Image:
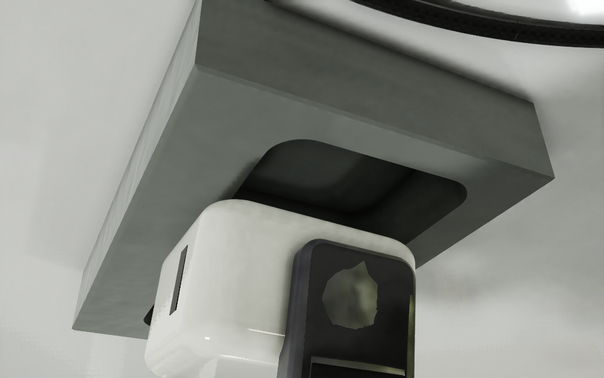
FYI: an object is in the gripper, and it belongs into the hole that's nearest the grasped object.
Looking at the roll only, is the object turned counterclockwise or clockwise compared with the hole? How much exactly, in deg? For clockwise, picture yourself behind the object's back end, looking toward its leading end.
Counterclockwise, 1°
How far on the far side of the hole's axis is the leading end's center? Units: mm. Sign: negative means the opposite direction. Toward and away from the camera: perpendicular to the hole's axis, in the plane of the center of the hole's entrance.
+1
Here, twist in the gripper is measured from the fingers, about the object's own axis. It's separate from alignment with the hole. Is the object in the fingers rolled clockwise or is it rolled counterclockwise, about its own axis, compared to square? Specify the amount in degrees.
Clockwise, 4°
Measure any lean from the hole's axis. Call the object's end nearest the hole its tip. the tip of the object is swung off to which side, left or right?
right
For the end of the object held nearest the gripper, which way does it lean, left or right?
left
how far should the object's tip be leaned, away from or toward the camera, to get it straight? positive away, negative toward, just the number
+5°
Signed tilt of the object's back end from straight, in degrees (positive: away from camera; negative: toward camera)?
+5°
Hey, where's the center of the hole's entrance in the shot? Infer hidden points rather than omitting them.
(333, 215)
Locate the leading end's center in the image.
(283, 247)
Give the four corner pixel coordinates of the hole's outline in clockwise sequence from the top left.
(281, 130), (483, 188), (368, 272), (201, 238)
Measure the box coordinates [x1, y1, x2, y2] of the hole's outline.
[201, 130, 483, 272]
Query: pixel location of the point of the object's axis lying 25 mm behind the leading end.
(271, 364)
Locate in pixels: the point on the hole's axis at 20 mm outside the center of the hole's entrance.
(337, 299)
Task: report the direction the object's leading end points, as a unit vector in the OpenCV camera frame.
[0.08, -0.89, 0.45]
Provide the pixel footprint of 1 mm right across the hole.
4.5
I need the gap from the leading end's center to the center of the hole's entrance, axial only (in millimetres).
7 mm
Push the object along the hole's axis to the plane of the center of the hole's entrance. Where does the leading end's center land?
(283, 217)
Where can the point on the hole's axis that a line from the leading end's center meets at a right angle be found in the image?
(334, 245)
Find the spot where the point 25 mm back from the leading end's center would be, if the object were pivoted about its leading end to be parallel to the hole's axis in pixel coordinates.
(282, 362)
